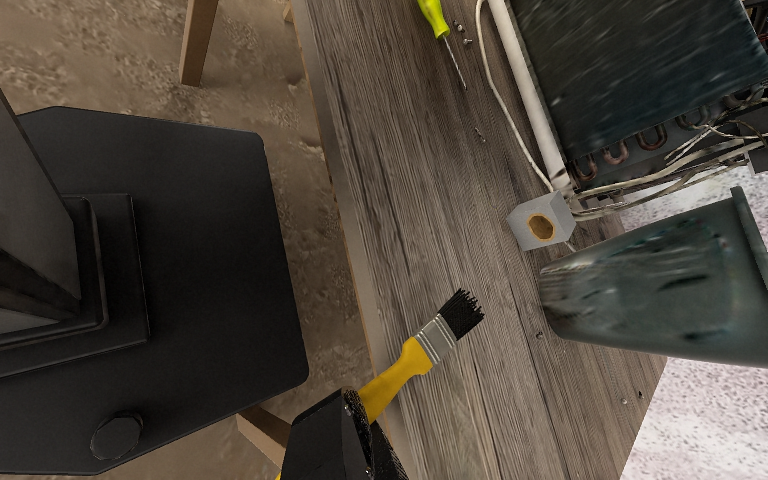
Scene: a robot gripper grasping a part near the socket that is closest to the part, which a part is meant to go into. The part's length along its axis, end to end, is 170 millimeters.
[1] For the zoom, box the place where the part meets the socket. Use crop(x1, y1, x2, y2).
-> crop(330, 110, 650, 430)
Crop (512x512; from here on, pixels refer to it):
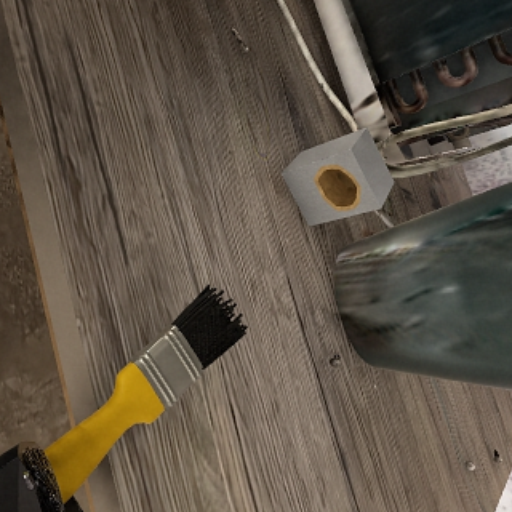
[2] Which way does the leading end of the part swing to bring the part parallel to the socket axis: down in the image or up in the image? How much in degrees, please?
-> down, 10°
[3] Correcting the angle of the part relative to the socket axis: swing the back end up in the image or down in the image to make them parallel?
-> up
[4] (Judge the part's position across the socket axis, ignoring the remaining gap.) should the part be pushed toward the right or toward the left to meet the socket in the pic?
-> toward the right
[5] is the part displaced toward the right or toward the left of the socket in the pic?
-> toward the left
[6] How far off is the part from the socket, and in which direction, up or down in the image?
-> 12.1 mm up
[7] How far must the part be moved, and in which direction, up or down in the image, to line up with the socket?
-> 12.1 mm down
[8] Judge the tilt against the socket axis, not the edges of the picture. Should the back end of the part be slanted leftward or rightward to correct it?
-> It should be slanted rightward.
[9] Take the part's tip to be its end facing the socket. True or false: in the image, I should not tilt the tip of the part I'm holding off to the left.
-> False
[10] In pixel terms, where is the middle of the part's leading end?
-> (228, 307)
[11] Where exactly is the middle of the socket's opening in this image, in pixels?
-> (338, 187)
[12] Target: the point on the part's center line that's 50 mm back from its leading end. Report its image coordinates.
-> (158, 375)
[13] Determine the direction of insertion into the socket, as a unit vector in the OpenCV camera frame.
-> [0.62, -0.43, 0.65]
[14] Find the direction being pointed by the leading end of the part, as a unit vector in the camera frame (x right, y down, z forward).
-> [0.74, -0.51, 0.44]
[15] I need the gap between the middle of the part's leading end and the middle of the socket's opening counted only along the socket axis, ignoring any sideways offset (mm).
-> 176.0 mm
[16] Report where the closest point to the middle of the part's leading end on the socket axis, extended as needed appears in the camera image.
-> (239, 332)
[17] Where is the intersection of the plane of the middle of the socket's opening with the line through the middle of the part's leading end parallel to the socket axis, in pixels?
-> (331, 169)
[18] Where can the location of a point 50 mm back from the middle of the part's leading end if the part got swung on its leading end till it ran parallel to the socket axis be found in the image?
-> (176, 375)
